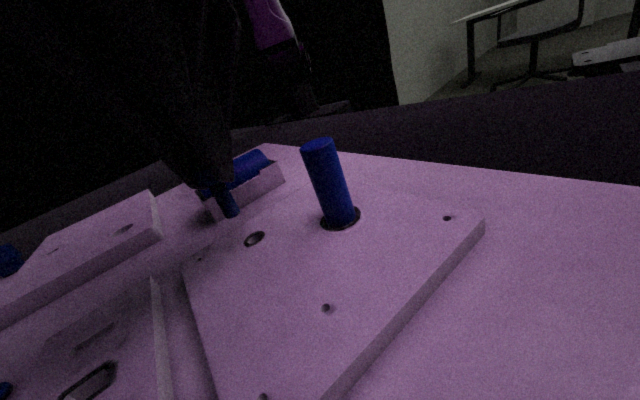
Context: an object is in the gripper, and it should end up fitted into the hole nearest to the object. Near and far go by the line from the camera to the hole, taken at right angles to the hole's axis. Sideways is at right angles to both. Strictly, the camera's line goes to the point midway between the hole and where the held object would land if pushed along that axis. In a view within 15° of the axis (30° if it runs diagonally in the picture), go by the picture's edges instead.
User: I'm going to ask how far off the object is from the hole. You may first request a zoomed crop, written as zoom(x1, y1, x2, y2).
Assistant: zoom(170, 160, 290, 280)
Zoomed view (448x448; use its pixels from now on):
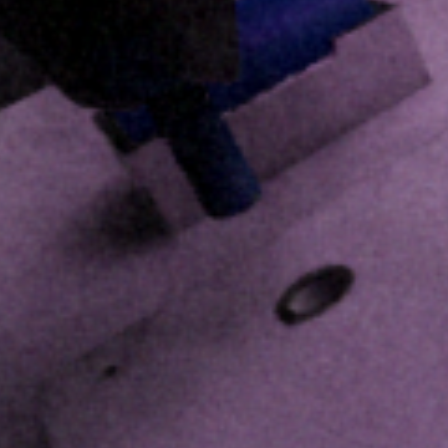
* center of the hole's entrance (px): (314, 292)
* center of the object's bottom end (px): (236, 204)
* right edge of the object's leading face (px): (263, 190)
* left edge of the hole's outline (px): (287, 308)
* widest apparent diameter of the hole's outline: 61 px
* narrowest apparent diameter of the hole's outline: 28 px
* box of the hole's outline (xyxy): [287, 273, 341, 312]
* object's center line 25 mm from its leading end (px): (145, 41)
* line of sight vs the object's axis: 67°
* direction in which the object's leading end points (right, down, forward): [0.29, 0.84, 0.46]
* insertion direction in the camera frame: [0.31, 0.83, 0.47]
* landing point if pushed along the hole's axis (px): (297, 307)
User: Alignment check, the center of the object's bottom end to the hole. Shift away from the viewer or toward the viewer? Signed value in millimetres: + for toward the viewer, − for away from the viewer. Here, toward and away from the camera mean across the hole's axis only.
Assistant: -1.5
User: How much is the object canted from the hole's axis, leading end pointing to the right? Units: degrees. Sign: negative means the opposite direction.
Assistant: -1
